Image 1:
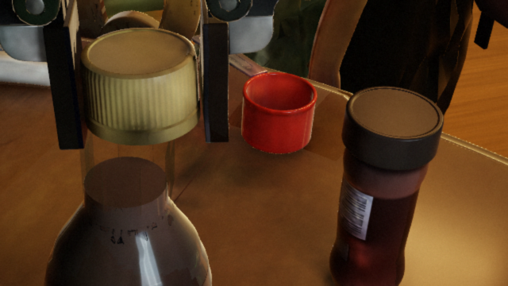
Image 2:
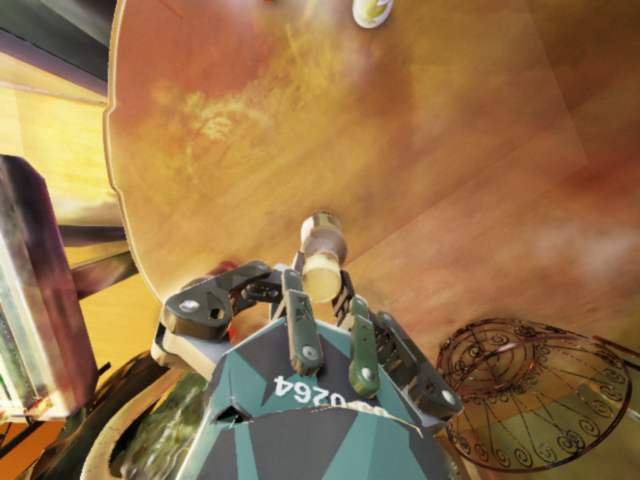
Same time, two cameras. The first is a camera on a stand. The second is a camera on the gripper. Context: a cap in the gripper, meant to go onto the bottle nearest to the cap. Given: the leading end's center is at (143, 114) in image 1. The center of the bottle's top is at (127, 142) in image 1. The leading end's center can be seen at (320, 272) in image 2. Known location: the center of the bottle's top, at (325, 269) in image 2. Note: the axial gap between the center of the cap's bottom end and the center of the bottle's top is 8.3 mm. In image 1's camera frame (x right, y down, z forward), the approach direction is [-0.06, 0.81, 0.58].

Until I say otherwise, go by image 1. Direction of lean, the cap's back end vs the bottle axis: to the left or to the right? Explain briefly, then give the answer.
Leading end at (143, 114)
20 mm back along its center line: (138, 52)
If it were straight, that would be at (142, 54)
The difference has a component of 3.4 px to the left
At about 3.66 px/mm, that's 3.4 / 3.66 = 0.9 mm
Its back end leans asin(0.9 / 20) = 3° that way, so its leading end points to the right
Answer: Left
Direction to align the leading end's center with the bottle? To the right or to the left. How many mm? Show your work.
Leading end at (143, 114), bottle at (127, 142)
Gap along the axis ≈ 8.3 mm
Pushed straight on, it lands at (143, 138)
Its miss has a component of 15.9 px to the right
Scale that way ≈ 3.45 px/mm
Offset = 15.9 / 3.45 = 4.6 mm
Answer: Left, 4.6 mm
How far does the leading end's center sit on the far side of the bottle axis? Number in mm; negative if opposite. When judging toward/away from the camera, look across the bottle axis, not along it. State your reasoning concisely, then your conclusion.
Image 1: leading end at (143, 114), bottle at (127, 142)
Image 2: leading end at (320, 272), bottle at (325, 269)
Let g be the gap along the axis, d the offset away from image 1's camera, and s the offset to the right in image 1
s ≈ 4.6 mm
In image 1 it looks 7.8 mm out along the axis: 0.81 g + 0.58 d - 0.01 s = 7.8
In image 2 it looks 2.5 mm out along the axis: 0.38 g + 0.81 d - 0.44 s = 2.5
Solving: g = 8.6 mm, d = 1.6 mm
Answer: 1.6
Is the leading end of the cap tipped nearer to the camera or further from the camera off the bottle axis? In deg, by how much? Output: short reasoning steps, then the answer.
If it were straight, the cap would be seen about 56° from end-on
It's seen about 60° from end-on
Its back end leans 60 - 56 = 4° further from the camera, so its leading end points nearer to the camera
Answer: Nearer, 4 deg
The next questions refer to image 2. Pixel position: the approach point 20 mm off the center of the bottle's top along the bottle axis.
(326, 278)
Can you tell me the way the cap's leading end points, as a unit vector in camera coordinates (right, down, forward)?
[-0.02, -0.32, 0.95]
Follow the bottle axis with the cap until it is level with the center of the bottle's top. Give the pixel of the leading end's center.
(320, 268)
